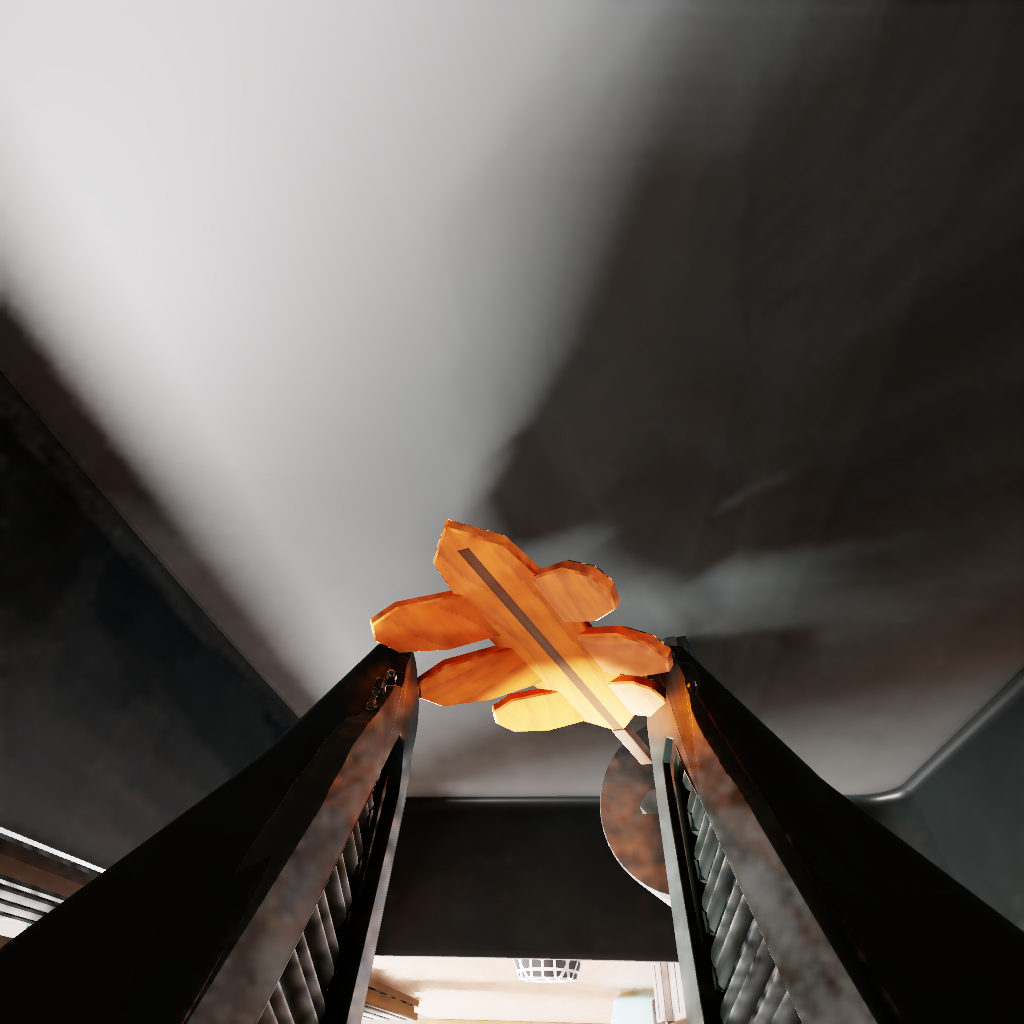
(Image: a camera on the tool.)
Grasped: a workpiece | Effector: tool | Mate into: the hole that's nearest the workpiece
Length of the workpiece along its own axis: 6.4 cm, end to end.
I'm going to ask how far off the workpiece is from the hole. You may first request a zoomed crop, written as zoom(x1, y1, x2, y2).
zoom(500, 620, 810, 930)
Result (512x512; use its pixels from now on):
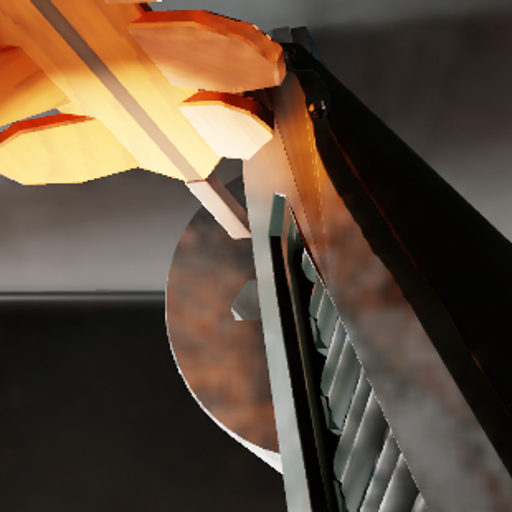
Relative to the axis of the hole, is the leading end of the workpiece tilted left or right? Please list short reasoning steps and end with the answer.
Leading end at (243, 229)
30 mm back along its center line: (122, 88)
If it were straight, that would be at (144, 108)
The difference has a component of 21.7 px left
At about 11.11 px/mm, that's 21.7 / 11.11 = 2.0 mm
Its tail end leans asin(2.0 / 30) = 4° that way, so its leading end points right
Final answer: Right
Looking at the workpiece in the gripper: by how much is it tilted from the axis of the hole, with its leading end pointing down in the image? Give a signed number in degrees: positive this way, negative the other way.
5
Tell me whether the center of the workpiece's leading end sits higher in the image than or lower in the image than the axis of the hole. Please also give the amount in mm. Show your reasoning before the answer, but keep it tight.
Leading end at (243, 229), hole at (300, 297)
Gap along the axis ≈ 5.0 mm
Pushed straight in, it lands at (256, 245)
Its miss has a component of 57.7 px up in the image
Scale that way ≈ 9.85 px/mm
Offset = 57.7 / 9.85 = 5.9 mm
Final answer: 5.9 mm higher
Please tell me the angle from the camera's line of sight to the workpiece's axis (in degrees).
30
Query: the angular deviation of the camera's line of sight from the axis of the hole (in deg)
20
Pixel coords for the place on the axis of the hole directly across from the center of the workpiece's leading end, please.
(288, 282)
